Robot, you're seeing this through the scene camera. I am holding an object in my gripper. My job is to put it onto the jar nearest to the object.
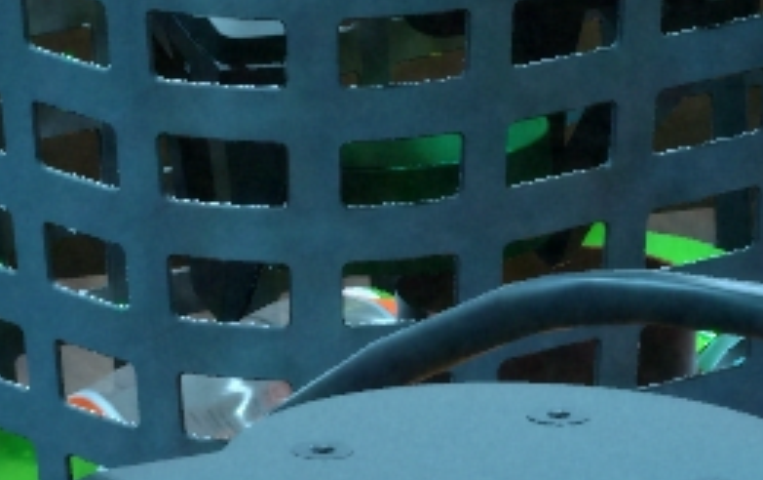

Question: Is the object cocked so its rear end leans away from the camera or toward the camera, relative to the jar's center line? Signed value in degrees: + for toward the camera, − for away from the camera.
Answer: -1
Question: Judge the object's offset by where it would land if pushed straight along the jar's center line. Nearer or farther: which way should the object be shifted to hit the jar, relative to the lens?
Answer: Farther
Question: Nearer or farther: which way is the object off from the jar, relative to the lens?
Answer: Nearer
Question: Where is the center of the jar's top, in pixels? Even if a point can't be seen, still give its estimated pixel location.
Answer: [545, 284]
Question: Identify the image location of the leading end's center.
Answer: [384, 232]
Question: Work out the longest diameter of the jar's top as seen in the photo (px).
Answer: 302
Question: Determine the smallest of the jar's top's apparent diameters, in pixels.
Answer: 86
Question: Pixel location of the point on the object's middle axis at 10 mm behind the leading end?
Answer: [383, 182]
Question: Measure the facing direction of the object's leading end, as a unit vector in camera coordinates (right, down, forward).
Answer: [0.02, 0.96, 0.27]
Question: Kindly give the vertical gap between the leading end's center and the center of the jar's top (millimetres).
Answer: 13.6
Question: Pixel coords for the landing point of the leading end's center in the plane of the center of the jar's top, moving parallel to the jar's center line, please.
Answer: [385, 299]
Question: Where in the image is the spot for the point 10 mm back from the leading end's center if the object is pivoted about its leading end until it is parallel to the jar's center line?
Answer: [384, 182]
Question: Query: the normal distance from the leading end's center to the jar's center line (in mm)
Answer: 32.7
